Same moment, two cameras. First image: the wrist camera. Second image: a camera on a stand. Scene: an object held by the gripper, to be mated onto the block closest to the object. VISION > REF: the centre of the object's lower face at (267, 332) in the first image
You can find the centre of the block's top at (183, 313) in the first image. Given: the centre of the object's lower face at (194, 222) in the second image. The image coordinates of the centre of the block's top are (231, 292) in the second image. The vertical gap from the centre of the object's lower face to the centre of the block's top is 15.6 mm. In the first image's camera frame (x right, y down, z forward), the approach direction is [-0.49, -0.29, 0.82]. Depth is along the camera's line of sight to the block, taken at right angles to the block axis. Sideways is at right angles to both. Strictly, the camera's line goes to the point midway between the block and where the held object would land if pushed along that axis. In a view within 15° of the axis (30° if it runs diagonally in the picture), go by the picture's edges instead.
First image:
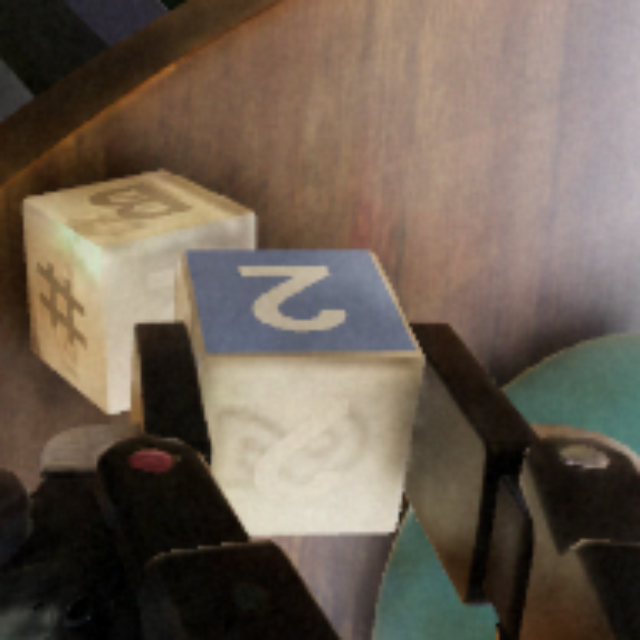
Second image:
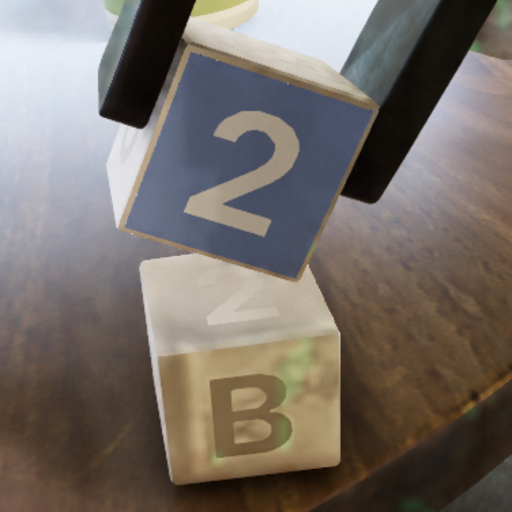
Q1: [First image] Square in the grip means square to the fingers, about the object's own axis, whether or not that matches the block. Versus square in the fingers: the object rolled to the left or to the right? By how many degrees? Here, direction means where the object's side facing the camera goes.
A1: 0°
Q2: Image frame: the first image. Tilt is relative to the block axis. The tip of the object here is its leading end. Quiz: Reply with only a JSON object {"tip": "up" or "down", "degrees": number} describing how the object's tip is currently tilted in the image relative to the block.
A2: {"tip": "up", "degrees": 22}
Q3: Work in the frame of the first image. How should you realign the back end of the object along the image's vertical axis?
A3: Tilt it up
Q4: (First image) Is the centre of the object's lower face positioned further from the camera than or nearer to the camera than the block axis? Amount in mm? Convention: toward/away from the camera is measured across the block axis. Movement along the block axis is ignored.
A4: Further, 3.4 mm
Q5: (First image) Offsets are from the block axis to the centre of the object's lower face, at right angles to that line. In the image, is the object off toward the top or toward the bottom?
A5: Top
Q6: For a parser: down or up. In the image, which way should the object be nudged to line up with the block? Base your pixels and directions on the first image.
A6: down
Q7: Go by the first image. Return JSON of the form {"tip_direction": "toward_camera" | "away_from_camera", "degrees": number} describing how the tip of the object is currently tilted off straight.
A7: {"tip_direction": "away_from_camera", "degrees": 17}
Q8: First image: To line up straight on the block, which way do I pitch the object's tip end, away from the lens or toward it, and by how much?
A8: Toward the lens, 17°
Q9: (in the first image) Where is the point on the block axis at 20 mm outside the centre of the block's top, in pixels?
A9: (255, 359)
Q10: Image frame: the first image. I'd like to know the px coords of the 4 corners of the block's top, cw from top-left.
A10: (100, 247), (258, 210), (257, 372), (108, 418)
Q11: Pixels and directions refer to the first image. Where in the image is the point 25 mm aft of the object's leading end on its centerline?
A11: (296, 430)
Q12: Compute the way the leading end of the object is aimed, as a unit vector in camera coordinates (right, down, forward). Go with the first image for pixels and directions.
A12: [-0.05, -0.47, 0.88]
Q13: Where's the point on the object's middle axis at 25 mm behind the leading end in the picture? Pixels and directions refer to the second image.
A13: (253, 79)
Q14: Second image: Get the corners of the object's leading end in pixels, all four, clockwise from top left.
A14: (103, 167), (260, 215), (300, 287), (113, 231)
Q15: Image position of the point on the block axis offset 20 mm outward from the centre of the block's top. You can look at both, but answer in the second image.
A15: (224, 191)
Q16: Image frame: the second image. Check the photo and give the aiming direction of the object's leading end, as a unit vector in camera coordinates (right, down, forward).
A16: [-0.31, 0.88, 0.35]
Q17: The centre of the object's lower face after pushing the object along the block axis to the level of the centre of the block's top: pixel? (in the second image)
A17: (201, 300)
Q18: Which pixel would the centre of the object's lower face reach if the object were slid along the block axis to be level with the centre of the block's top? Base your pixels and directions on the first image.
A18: (211, 298)
